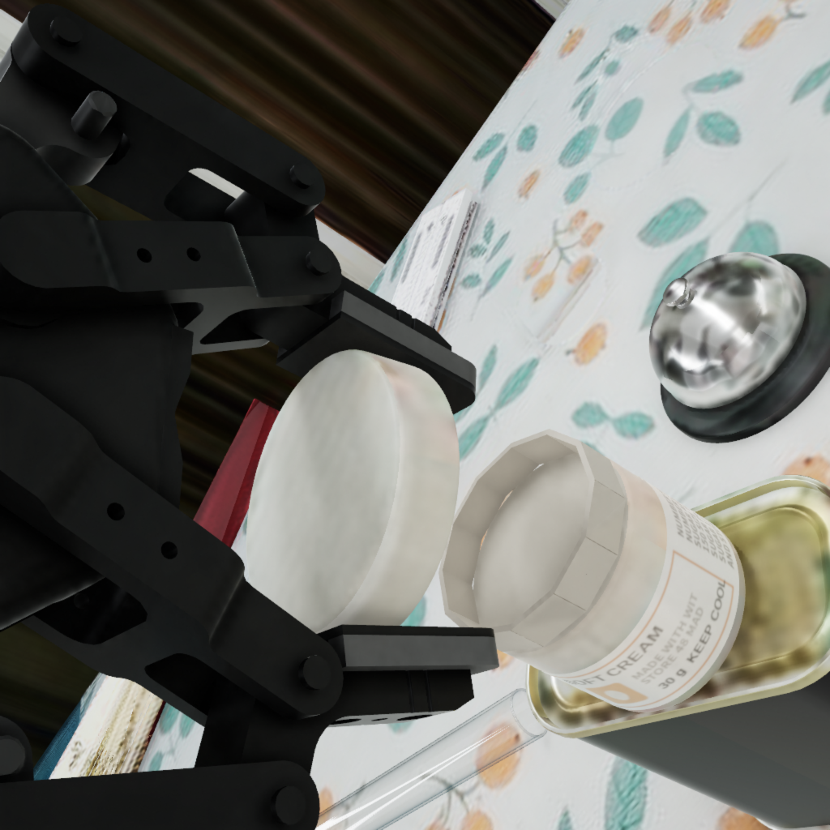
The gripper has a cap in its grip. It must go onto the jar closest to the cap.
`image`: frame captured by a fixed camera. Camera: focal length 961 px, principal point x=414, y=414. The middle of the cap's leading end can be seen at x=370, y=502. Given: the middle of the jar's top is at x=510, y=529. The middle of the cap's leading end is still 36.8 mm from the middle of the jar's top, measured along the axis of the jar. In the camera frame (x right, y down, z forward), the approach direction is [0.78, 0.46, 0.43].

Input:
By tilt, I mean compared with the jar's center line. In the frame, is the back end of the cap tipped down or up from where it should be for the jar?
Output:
down
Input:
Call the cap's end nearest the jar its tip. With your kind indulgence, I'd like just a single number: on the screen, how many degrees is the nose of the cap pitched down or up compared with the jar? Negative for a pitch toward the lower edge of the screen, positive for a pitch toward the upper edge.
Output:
+12°
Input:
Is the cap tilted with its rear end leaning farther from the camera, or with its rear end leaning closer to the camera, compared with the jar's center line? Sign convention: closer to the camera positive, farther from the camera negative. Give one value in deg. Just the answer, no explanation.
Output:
+7
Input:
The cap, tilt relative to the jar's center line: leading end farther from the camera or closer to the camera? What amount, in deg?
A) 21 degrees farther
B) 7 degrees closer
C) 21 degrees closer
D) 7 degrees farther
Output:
D
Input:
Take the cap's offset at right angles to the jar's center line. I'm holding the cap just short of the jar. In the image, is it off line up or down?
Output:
down
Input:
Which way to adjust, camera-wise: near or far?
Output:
Far.
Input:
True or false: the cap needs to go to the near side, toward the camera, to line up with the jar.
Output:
False
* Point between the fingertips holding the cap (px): x=451, y=521
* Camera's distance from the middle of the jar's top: 21.1 cm
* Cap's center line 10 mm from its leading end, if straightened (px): x=328, y=480
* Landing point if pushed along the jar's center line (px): x=510, y=576
